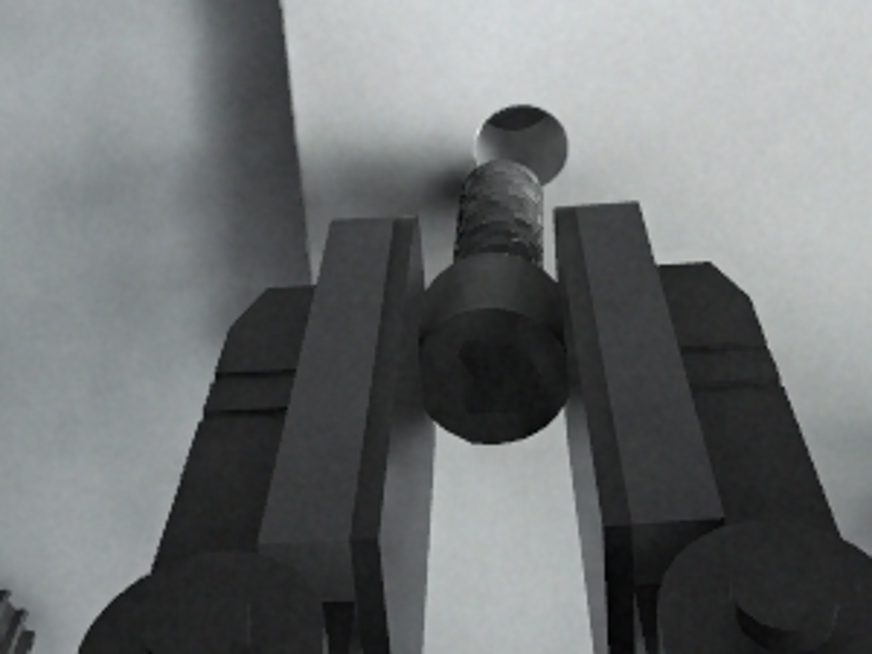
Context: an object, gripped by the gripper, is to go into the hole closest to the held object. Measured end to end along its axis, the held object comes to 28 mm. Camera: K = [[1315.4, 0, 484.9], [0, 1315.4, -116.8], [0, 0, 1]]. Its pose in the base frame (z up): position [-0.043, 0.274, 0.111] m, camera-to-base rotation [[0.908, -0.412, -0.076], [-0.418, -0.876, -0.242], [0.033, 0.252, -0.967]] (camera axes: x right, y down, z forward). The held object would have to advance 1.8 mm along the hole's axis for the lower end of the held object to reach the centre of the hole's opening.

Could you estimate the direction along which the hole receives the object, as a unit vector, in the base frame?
[0.00, 0.00, -1.00]

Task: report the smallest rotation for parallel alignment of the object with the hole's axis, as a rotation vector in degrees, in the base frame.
[1, 4, 0]

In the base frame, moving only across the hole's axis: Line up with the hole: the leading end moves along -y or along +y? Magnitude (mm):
+y, 3 mm

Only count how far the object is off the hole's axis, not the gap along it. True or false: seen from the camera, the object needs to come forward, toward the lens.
True

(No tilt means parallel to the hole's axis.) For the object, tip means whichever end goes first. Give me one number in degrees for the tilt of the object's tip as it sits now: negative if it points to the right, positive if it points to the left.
-4°

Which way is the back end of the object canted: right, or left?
It's canted left.

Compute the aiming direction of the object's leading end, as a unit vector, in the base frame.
[0.07, -0.01, -1.00]

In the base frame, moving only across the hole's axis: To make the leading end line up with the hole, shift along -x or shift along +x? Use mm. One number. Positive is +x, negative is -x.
3
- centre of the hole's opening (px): (521, 149)
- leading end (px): (501, 195)
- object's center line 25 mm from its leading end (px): (492, 355)
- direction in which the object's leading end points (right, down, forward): [0.04, -0.27, 0.96]
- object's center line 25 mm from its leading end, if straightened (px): (515, 349)
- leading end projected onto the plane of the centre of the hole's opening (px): (500, 186)
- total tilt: 4°
